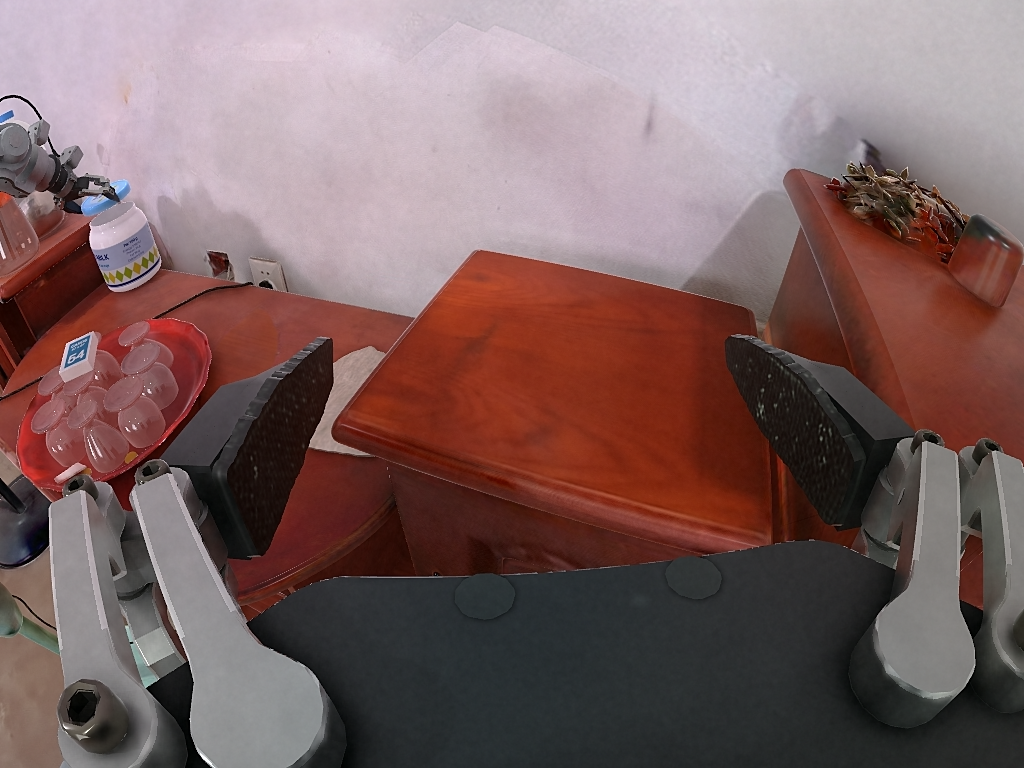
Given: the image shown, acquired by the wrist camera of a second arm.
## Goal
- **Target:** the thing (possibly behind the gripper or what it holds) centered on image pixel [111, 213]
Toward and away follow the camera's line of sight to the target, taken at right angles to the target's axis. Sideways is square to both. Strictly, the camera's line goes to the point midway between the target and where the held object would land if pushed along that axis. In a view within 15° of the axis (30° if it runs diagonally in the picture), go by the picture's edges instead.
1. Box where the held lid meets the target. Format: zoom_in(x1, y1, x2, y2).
zoom_in(60, 150, 160, 250)
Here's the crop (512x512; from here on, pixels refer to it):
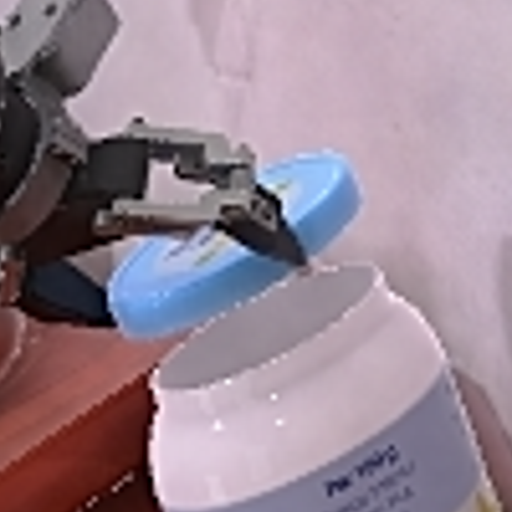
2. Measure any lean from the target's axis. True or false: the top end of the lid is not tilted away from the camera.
True
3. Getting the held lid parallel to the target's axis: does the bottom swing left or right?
left
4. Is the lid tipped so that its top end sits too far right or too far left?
left
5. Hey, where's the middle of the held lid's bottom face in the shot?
(240, 259)
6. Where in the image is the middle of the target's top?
(265, 326)
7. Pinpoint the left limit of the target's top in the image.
(150, 385)
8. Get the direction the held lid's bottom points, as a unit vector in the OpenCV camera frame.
[-0.01, 0.66, 0.75]
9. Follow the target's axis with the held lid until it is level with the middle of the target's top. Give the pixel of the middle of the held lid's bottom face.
(263, 326)
